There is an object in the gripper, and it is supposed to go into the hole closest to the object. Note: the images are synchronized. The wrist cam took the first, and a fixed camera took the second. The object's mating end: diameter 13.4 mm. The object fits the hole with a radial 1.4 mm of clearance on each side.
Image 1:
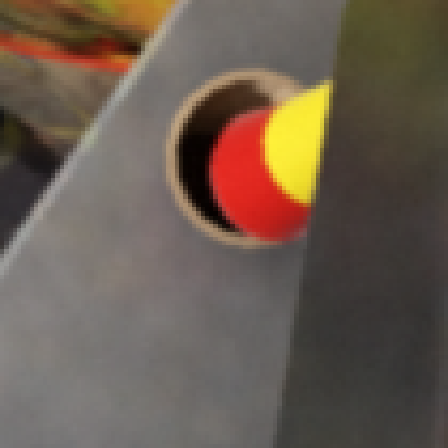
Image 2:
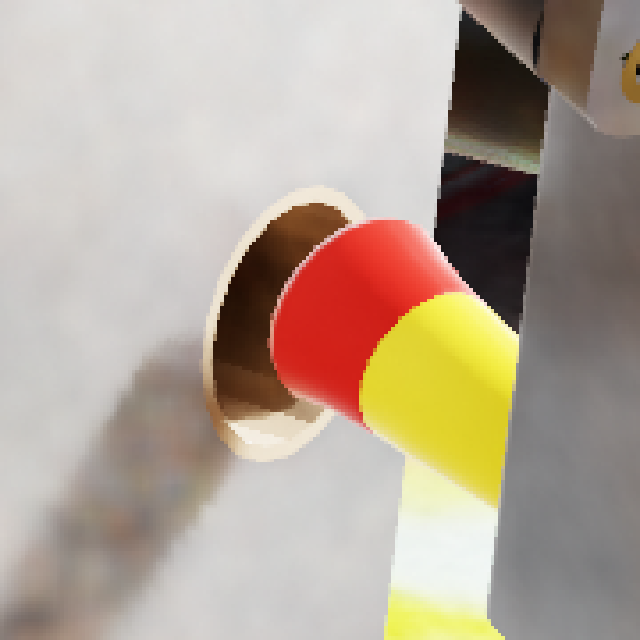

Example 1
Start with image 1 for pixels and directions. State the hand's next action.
Tilt the object's back end 15.6 degrees to the left and 8.3 degrees toward the bottom of the picture, pivoting on its leading end. Shift the object 3.5 mm toward the top of the picture. Then slide it straight in.
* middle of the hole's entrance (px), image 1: [254, 156]
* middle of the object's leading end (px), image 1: [262, 180]
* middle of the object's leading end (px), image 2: [338, 296]
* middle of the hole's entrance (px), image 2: [291, 324]
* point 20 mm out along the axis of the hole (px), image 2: [539, 400]
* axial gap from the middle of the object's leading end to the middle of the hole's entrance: 4.5 mm
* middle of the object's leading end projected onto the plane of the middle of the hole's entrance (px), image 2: [283, 279]
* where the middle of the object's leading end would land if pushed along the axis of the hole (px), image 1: [250, 189]
